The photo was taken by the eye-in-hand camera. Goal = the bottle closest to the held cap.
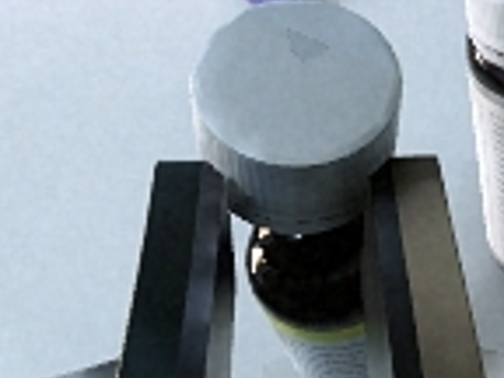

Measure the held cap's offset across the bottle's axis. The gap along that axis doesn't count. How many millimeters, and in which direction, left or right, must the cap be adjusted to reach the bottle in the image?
0.9 mm, left
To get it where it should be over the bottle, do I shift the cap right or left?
left
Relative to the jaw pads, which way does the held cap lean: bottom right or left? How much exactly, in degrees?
left, 1°
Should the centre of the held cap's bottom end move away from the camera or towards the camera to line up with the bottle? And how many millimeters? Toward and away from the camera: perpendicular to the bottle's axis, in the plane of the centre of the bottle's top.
away, 3.6 mm
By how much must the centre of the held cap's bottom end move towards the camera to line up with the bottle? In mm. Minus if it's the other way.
-3.6
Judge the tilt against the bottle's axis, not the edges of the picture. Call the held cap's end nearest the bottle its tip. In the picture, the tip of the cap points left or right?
left
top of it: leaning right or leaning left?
right
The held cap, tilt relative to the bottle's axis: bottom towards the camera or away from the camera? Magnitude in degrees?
away, 12°
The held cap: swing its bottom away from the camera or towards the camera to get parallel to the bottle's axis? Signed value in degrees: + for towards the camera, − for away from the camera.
12
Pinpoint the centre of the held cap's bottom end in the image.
(296, 148)
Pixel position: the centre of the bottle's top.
(312, 211)
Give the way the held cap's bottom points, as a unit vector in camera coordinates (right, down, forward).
[0.00, 0.65, 0.76]
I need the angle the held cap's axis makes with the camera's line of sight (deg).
32°
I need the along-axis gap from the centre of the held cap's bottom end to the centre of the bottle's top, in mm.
16.5 mm
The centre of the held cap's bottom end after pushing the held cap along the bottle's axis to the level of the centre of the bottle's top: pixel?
(327, 230)
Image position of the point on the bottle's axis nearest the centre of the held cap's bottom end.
(281, 129)
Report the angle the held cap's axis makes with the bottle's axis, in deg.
16°
